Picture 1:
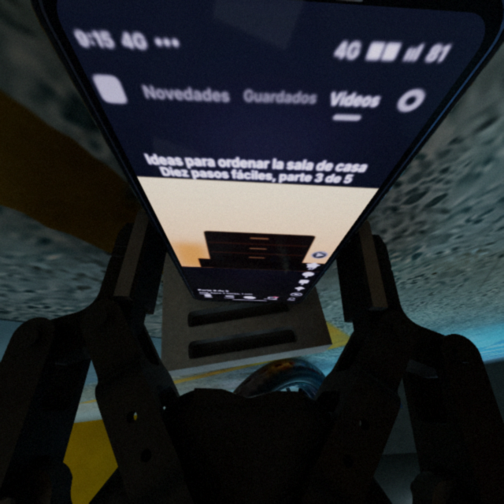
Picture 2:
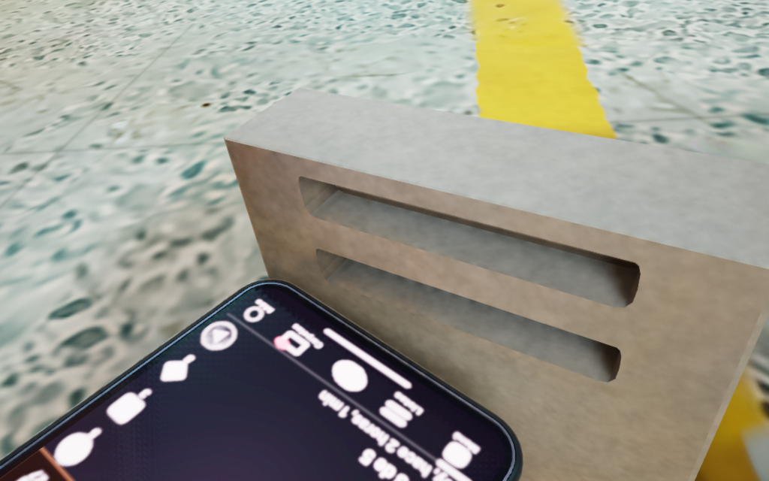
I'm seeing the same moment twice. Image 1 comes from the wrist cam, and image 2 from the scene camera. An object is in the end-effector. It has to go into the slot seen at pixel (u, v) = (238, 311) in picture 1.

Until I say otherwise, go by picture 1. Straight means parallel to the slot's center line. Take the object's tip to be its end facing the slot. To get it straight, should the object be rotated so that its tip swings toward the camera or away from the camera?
Toward the camera
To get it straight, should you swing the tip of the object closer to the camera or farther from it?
closer
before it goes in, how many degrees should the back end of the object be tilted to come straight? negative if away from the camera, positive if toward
-5°
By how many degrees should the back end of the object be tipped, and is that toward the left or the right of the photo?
5°, toward the left.
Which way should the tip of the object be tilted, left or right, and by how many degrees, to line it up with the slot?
Right, 5 degrees
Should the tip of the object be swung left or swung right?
It should be swung right.
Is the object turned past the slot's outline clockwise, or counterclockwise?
clockwise
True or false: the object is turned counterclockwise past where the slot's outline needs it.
False
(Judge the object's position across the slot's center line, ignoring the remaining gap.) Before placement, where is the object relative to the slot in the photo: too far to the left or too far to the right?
It's too far to the right.
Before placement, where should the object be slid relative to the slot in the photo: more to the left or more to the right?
It should be slid more to the left.
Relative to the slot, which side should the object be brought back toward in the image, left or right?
Left
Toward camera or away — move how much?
4 mm toward the camera.
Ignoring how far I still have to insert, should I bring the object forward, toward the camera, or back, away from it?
I should bring it forward.
